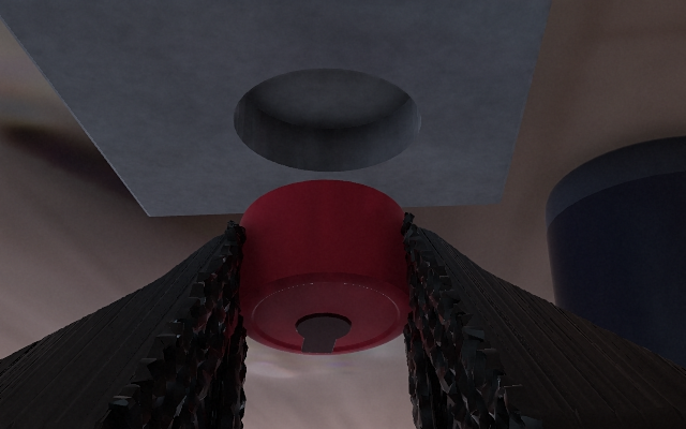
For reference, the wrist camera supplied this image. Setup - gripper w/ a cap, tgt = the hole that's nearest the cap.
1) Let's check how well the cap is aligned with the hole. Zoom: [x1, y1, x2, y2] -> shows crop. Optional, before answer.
[150, 0, 520, 370]
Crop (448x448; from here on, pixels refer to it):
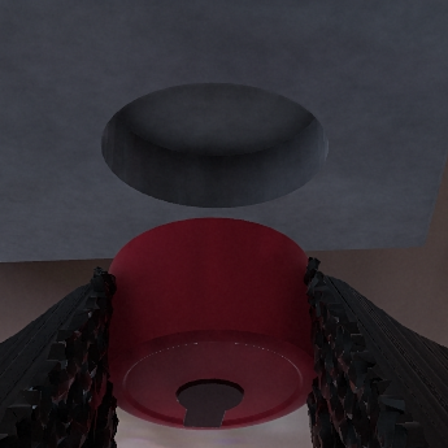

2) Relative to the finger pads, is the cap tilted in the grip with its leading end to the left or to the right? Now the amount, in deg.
left, 0.2°

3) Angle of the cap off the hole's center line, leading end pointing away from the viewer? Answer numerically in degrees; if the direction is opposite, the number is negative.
9.5
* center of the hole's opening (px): (214, 152)
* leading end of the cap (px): (210, 278)
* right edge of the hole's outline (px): (327, 154)
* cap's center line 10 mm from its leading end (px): (211, 333)
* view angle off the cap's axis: 55.9°
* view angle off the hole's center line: 57.1°
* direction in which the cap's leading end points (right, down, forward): [-0.03, -0.82, 0.58]

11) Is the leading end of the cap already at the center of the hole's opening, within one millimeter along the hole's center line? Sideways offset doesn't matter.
no
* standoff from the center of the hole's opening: 23.1 mm
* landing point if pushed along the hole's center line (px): (212, 154)
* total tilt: 9.6°
